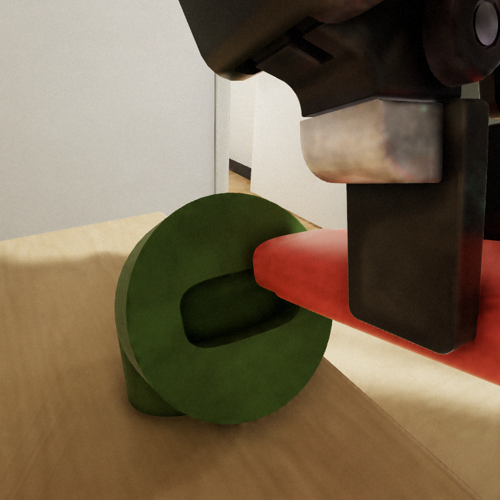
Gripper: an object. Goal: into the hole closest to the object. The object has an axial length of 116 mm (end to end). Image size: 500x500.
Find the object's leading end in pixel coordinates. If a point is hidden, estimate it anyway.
(301, 256)

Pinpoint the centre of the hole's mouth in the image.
(245, 303)

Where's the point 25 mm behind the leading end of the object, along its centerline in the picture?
(350, 267)

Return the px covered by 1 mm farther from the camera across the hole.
2.6

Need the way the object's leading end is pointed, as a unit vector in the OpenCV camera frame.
[-0.46, -0.12, 0.88]

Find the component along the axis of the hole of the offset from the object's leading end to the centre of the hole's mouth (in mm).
5.3

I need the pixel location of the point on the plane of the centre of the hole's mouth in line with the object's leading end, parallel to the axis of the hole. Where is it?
(293, 258)

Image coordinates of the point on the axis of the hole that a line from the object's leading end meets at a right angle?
(252, 304)

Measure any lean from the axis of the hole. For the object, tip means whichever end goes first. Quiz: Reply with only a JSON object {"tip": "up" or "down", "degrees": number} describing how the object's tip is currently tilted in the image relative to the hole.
{"tip": "up", "degrees": 12.9}

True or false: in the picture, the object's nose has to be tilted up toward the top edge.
False

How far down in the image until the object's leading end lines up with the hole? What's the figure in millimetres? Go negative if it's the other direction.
+15.0

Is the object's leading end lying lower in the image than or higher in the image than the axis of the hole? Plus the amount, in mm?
15.0 mm higher

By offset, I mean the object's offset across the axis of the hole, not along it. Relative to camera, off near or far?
Far
